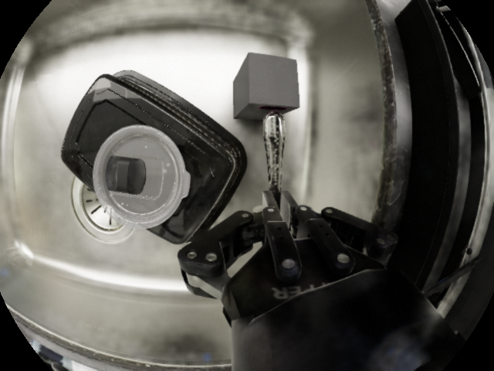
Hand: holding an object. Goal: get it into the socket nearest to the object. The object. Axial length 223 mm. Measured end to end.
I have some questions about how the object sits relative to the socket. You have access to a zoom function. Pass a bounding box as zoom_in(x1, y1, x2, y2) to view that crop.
zoom_in(240, 70, 360, 190)
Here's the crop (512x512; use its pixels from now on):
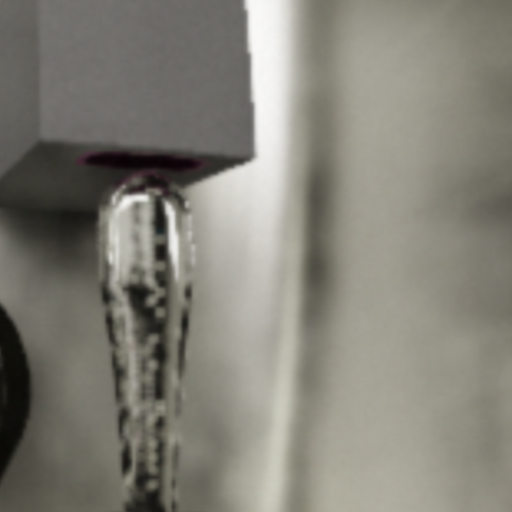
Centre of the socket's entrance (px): [143, 161]
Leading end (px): [144, 173]
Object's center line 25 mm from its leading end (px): [148, 289]
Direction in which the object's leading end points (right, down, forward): [-0.03, -0.98, -0.20]
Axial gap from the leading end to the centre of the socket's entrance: 2 mm
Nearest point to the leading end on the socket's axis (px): [143, 169]
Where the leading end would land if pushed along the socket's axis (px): [143, 166]

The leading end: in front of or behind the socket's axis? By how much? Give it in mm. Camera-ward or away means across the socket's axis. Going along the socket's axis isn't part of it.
Can't tell exactly from this view: probably between 0 mm and 14 mm behind. A closer look or another angle would help.
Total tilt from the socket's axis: 1°
